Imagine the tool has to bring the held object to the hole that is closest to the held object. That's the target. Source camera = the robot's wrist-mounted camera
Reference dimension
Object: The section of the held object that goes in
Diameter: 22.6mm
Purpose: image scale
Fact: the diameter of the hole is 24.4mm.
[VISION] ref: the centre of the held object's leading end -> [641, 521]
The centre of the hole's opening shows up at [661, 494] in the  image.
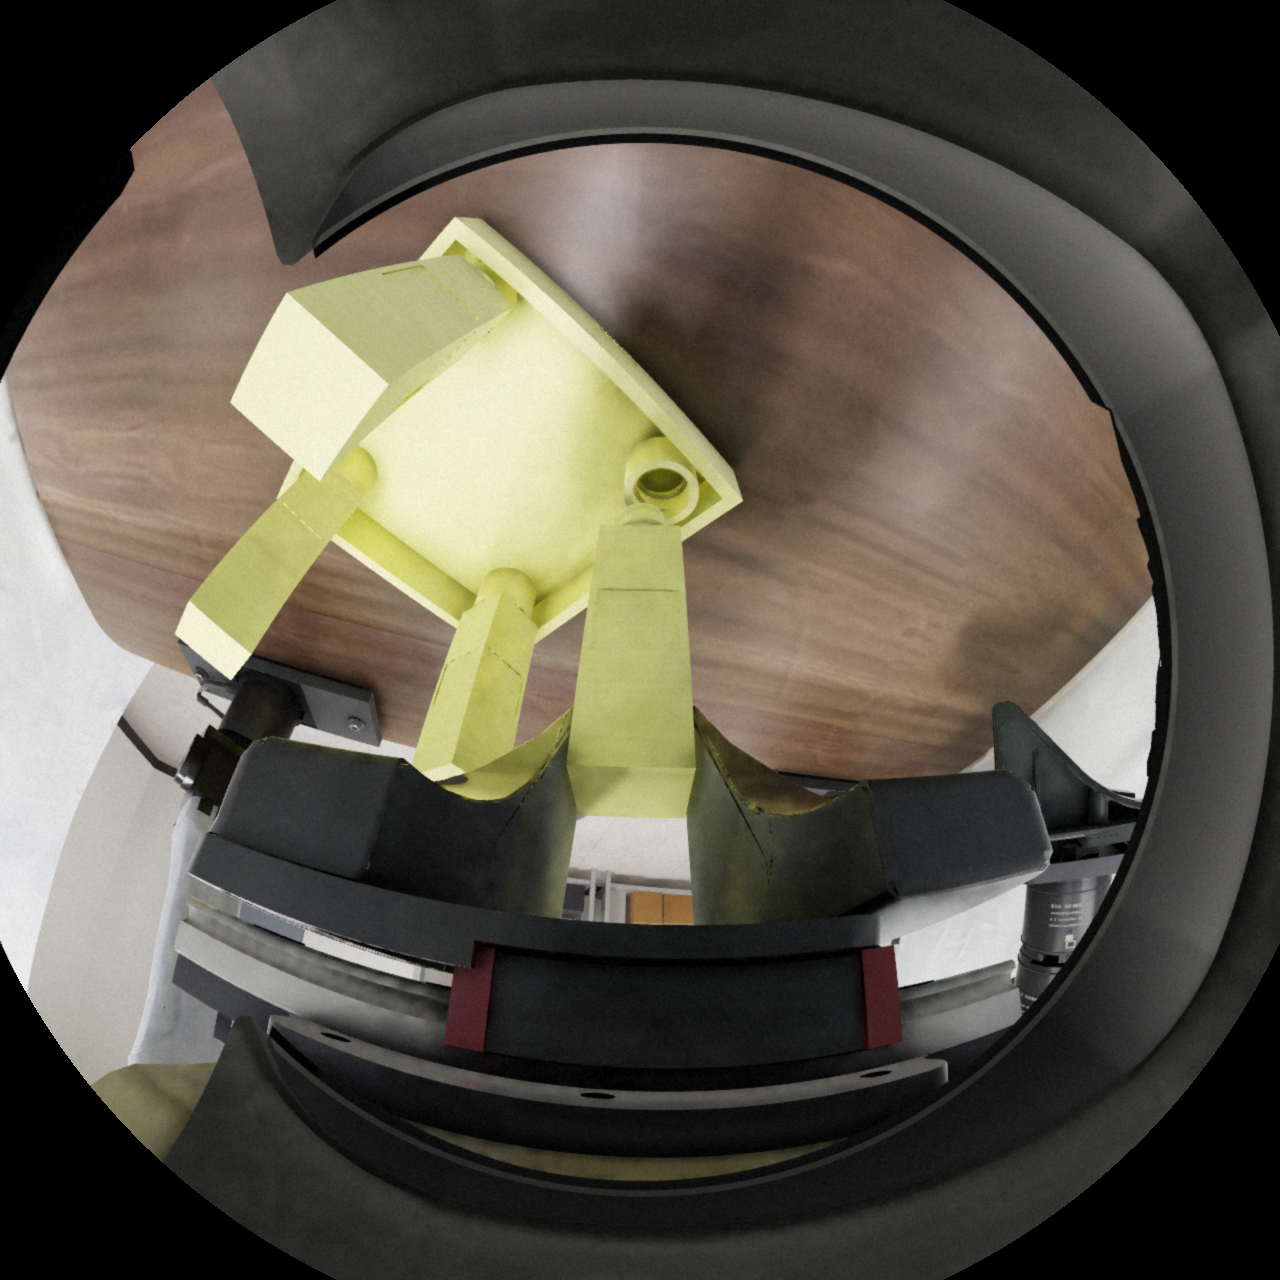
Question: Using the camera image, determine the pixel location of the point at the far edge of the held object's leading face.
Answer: [642, 541]
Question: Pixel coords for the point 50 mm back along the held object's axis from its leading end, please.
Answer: [638, 598]
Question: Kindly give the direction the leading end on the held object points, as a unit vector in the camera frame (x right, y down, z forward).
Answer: [0.02, -0.72, 0.69]
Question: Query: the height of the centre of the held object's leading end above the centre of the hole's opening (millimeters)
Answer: 4.1 mm
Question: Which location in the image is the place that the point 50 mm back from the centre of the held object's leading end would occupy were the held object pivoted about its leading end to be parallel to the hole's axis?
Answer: [640, 598]
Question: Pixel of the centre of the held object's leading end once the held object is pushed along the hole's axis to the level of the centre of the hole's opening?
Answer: [641, 516]
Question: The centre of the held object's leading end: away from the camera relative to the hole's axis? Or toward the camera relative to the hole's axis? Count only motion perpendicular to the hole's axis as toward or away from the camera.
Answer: away
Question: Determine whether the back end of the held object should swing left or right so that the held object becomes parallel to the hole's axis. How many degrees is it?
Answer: 0 degrees
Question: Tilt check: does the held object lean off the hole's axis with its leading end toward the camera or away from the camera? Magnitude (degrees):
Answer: 0 degrees
